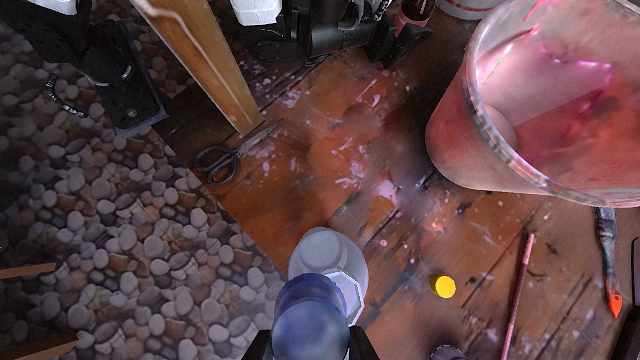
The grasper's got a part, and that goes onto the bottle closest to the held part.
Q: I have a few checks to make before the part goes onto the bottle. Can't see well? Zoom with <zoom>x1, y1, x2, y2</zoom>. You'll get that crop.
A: <zoom>210, 190, 380, 360</zoom>
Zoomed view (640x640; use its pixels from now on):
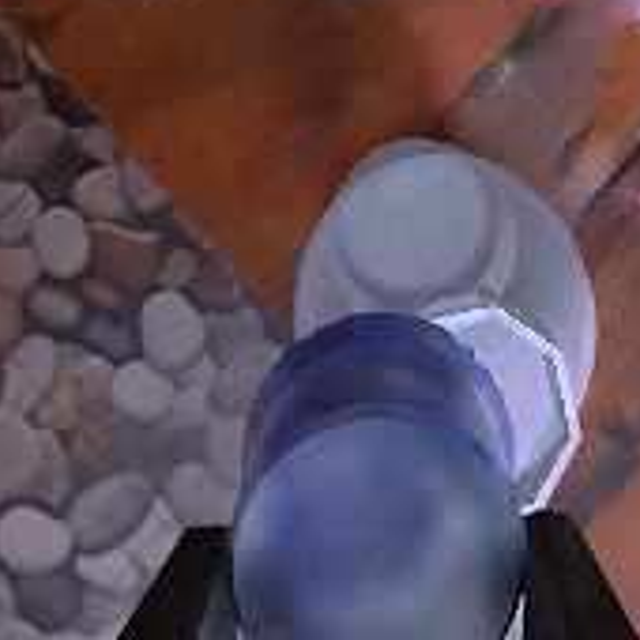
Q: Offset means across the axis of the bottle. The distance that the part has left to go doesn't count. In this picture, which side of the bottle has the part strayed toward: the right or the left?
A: It has strayed toward the left.
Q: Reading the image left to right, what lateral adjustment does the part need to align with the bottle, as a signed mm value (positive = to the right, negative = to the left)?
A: +13 mm
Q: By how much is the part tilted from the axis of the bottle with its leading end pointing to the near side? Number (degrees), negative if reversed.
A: 9
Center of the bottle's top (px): (477, 417)
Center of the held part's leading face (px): (379, 448)
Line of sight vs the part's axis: 29°
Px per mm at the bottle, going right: 7.7
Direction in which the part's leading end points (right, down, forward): [-0.03, 0.04, 1.00]
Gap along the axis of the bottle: 5 mm
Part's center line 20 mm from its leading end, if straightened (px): (377, 530)
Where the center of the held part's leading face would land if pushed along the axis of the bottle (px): (379, 433)
